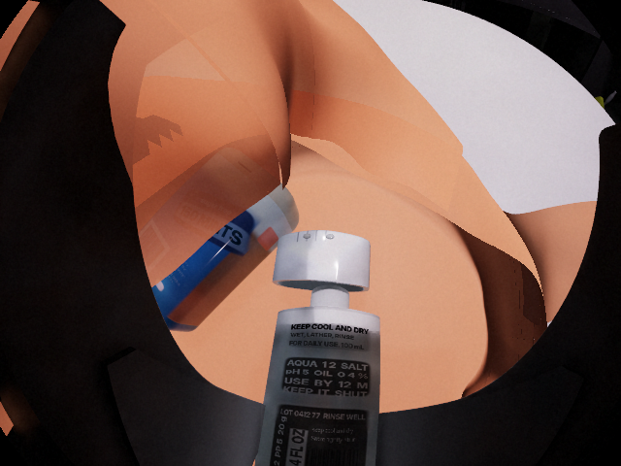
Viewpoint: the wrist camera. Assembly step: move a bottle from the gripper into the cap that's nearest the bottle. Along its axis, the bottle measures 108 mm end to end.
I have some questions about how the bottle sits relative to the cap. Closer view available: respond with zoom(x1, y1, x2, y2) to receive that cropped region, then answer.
zoom(220, 250, 400, 430)
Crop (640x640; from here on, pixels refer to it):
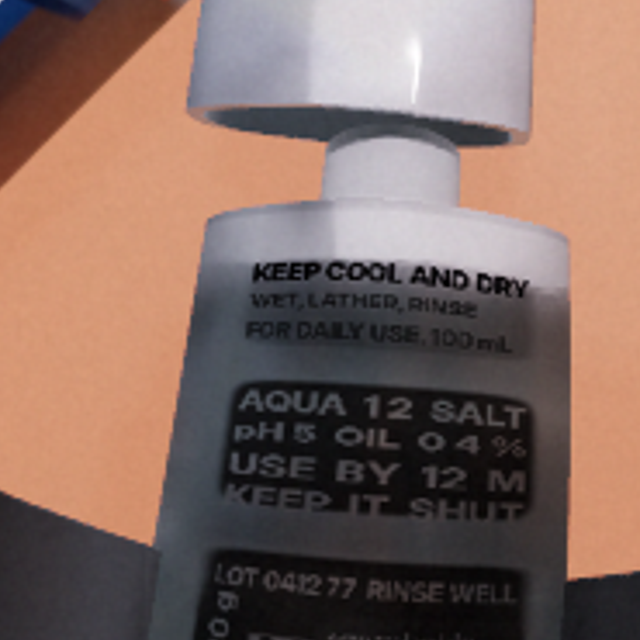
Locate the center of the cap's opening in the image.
[355, 127]
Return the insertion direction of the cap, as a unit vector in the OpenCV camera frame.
[0.10, -0.92, 0.38]
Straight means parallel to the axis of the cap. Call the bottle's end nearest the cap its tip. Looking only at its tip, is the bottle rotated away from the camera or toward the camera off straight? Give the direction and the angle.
Away from the camera, 17°
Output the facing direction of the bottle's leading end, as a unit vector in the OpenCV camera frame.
[0.10, -0.77, 0.63]
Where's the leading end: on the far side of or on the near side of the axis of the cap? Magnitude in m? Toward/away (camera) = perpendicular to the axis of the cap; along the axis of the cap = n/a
Unclear from this view: somewhere between 0.0050 m to the near side and 0.0060 m to the far side. I'd look again from closer, or from another side.
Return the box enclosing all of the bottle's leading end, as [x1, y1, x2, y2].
[325, 122, 461, 182]
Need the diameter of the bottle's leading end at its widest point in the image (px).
136 px
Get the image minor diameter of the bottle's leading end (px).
59 px
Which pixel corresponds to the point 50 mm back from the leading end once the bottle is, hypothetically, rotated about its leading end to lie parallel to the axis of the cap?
[356, 527]
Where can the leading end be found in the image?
[393, 154]
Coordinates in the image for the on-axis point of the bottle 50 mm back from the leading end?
[360, 542]
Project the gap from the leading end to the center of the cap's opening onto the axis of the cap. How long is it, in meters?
0.0029 m
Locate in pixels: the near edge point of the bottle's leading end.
[397, 123]
